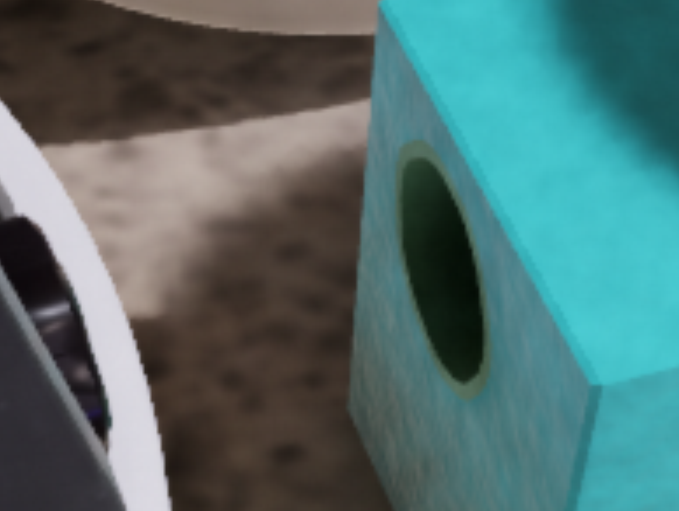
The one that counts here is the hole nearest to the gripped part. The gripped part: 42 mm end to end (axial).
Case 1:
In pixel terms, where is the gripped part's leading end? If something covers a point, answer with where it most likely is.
(83, 336)
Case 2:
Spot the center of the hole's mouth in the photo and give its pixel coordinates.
(439, 270)
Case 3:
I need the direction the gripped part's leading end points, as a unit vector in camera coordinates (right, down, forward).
[0.90, -0.26, 0.35]
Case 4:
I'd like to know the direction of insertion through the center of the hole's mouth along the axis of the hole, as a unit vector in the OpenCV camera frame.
[0.89, -0.21, 0.41]
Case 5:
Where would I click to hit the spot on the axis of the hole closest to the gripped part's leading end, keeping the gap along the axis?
(59, 353)
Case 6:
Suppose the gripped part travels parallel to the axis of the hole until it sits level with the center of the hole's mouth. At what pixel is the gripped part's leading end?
(496, 246)
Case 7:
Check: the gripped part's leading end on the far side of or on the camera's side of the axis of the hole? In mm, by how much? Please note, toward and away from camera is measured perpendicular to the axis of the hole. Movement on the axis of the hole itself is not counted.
13.6 mm to the camera's side
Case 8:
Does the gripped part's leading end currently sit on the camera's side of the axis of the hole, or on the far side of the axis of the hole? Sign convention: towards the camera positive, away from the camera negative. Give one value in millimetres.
13.6
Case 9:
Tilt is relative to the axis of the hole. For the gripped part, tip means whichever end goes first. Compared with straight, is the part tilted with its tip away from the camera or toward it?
It's tilted with its tip toward the camera.
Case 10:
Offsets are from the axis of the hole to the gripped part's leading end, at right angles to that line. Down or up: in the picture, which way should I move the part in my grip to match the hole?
down
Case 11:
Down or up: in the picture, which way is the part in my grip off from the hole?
up
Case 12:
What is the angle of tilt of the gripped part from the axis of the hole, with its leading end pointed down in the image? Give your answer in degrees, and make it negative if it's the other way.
-3.1
